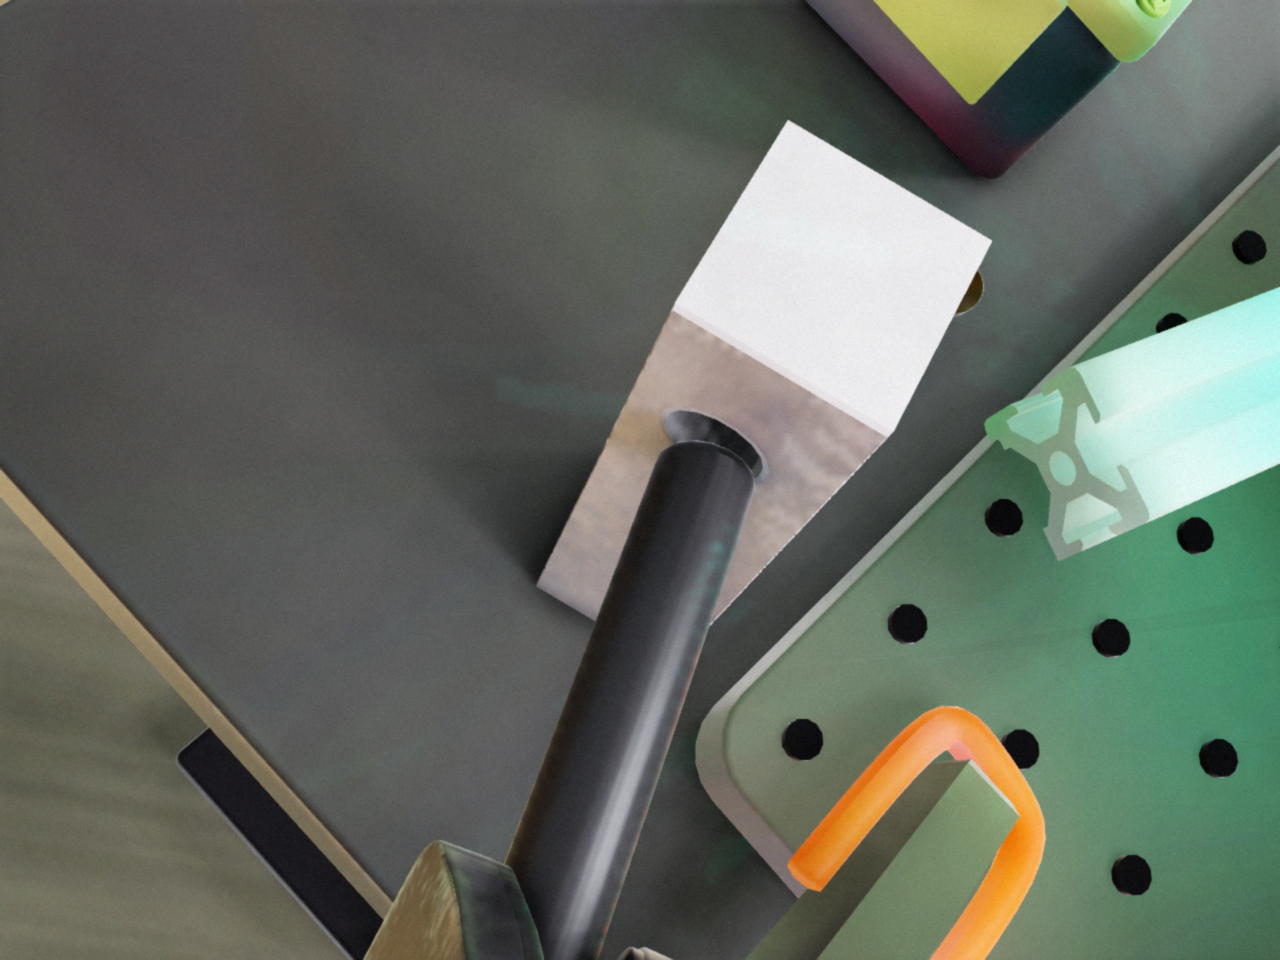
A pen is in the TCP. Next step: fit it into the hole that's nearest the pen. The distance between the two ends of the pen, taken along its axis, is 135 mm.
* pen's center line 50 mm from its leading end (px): [555, 901]
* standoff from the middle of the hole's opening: 1 mm
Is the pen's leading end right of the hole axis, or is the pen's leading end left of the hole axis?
right
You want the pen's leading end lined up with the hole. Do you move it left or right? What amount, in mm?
left, 1 mm
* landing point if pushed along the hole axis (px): [713, 456]
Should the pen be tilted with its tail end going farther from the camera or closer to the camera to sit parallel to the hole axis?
farther
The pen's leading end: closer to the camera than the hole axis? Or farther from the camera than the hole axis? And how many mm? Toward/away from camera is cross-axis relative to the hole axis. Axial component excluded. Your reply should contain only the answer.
farther, 2 mm
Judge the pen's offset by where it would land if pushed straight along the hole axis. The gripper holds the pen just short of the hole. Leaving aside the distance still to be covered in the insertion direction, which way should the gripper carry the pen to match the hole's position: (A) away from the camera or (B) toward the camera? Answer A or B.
B
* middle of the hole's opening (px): [713, 445]
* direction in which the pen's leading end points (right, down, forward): [0.31, -0.81, 0.50]
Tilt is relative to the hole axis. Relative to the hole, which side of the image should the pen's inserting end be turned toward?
Right
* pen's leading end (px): [710, 462]
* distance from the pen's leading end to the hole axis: 2 mm
